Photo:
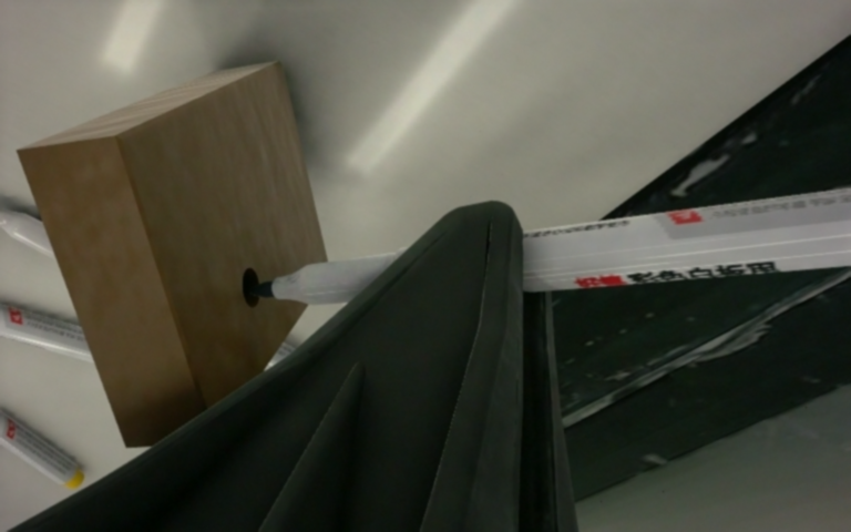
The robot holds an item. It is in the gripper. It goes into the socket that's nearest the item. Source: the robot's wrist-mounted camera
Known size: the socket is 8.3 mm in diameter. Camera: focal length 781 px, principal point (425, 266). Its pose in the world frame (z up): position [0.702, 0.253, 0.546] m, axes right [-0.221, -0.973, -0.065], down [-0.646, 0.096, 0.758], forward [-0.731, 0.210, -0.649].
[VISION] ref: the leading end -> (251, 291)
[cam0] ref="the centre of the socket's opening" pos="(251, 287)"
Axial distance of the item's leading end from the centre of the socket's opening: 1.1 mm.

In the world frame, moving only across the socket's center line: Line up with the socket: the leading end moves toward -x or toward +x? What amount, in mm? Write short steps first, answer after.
Move toward the bottom of the picture ≈ -0.8 mm, along [-0.66, 0.00, 0.75]
Move further from the camera ≈ 2.7 mm, along [-0.75, 0.00, -0.66]
x: -0.8 × -0.66 + 2.7 × -0.75 = -1.5 mm
Answer: 1.5 mm -x

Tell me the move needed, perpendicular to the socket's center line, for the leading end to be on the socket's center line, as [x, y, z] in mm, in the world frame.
[-1.6, 0.0, -2.4]

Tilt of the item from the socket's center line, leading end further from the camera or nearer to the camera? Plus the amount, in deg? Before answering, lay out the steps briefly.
If it were straight, the item would be seen about 65° from end-on
It's seen about 51° from end-on
Its back end leans 65 - 51 = 14° nearer to the camera, so its leading end points further from the camera
Answer: 14 degrees further

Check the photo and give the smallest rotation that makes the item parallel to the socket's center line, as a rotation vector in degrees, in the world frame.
[9, 0, -11]

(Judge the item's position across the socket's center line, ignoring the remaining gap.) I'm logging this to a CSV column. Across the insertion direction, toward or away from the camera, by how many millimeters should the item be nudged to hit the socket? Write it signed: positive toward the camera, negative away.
-2.7

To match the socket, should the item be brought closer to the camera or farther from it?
Farther
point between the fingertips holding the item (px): (448, 255)
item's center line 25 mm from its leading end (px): (355, 280)
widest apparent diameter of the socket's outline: 40 px
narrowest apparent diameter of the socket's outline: 17 px
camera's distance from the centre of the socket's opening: 16.6 cm
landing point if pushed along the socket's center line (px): (245, 291)
